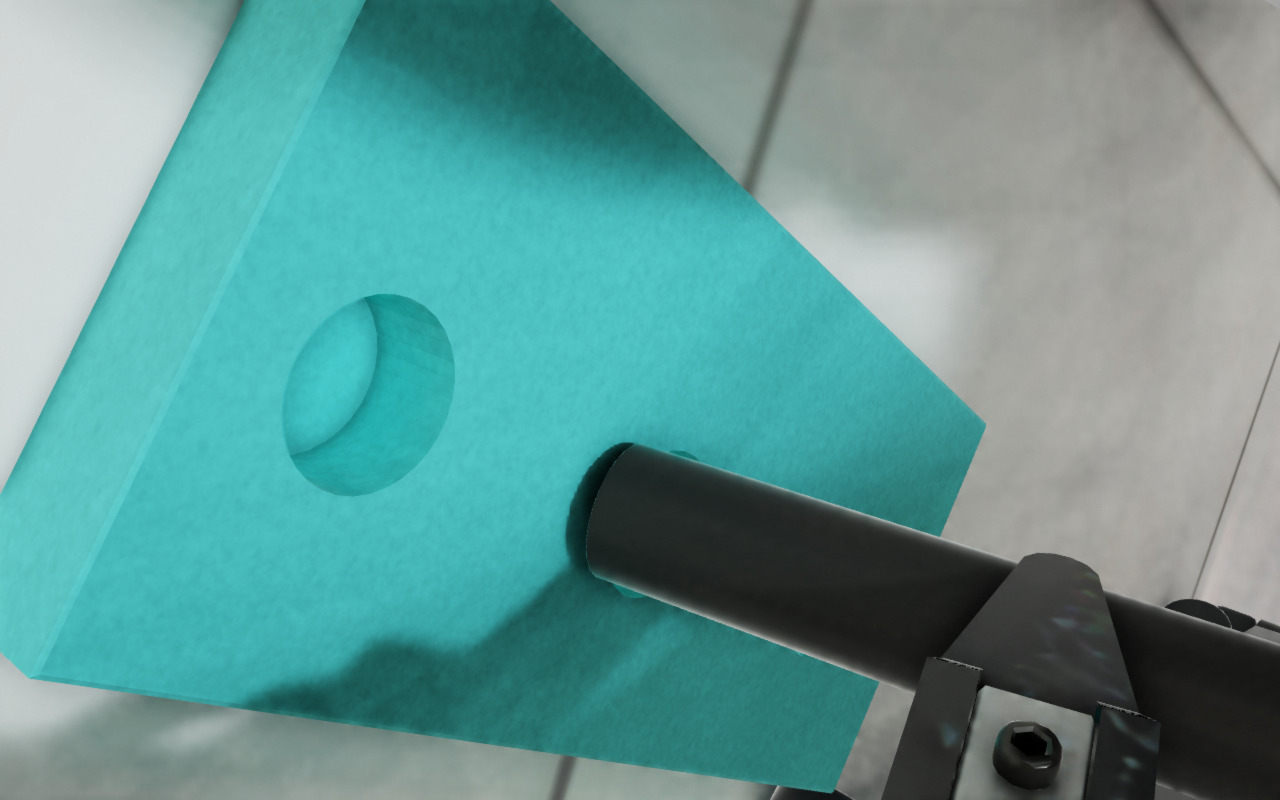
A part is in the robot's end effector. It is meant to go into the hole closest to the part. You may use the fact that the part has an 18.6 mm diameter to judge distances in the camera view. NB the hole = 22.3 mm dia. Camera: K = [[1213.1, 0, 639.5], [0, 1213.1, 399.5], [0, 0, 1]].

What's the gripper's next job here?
Swing the part's rear end 5 degrees toward the bottom of the picture and 14 degrees nearer to the camera, pivoting on its leading end. Shift the part 13.6 mm further from the camera. Then guide it straight in.
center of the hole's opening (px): [659, 524]
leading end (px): [620, 510]
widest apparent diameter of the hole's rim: 157 px
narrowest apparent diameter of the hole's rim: 89 px
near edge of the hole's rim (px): [616, 505]
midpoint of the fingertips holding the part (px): [1046, 620]
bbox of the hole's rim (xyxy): [605, 450, 708, 598]
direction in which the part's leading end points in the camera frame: [-0.88, -0.26, 0.40]
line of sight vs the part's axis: 67 degrees
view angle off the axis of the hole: 55 degrees
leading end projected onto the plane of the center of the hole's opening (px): [606, 504]
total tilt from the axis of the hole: 15 degrees
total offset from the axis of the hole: 13.6 mm
